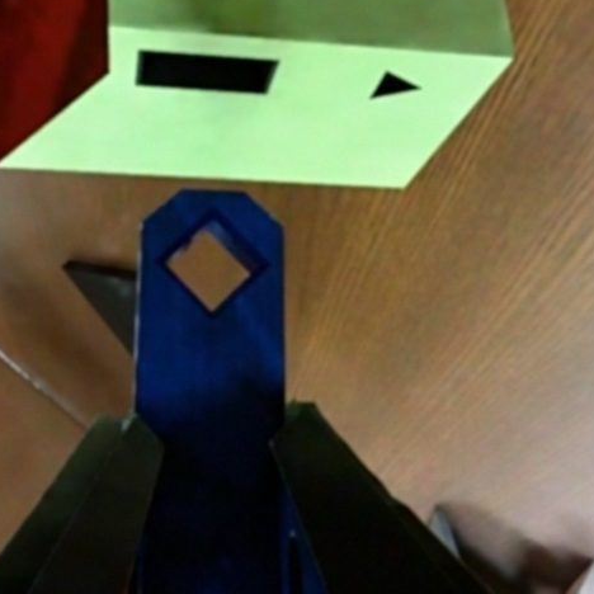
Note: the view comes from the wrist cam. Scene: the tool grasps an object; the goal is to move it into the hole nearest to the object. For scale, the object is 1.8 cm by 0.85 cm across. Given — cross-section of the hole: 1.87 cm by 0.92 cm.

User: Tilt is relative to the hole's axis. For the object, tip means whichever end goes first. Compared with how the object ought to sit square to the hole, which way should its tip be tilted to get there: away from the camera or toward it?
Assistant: Away from the camera
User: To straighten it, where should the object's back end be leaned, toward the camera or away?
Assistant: It should be leaned toward the camera.
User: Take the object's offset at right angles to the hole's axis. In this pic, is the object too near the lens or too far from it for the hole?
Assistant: Too near
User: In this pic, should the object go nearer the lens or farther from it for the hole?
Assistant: Farther
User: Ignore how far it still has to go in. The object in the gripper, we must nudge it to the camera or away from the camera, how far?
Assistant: Away from the camera, 3.3 mm.
